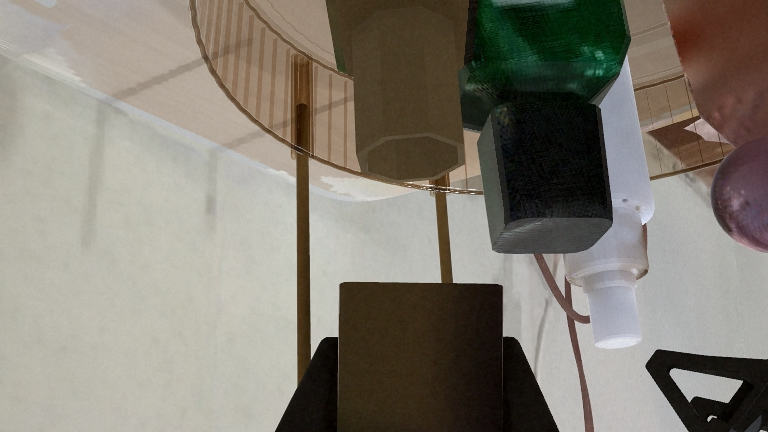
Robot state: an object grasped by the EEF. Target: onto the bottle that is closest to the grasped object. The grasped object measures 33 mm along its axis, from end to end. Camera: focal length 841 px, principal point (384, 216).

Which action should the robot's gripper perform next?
Swing the object's tail end 4° right, pivoting on its leading end. Move the object 7.3 mm away from the camera. Then push it straight on.

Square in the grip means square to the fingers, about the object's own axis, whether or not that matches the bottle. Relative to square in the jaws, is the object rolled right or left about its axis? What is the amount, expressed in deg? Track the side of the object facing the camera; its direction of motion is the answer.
2° right
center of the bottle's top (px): (411, 159)
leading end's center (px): (420, 310)
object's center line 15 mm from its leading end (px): (419, 392)
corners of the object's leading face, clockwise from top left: (337, 281), (504, 283), (489, 334), (350, 332)
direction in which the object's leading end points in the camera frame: [0.02, -0.92, 0.40]
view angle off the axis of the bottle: 64°
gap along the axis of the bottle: 34.3 mm
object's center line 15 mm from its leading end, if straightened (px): (425, 392)
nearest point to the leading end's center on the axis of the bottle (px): (421, 320)
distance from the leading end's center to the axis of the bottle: 7.3 mm
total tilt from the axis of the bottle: 4°
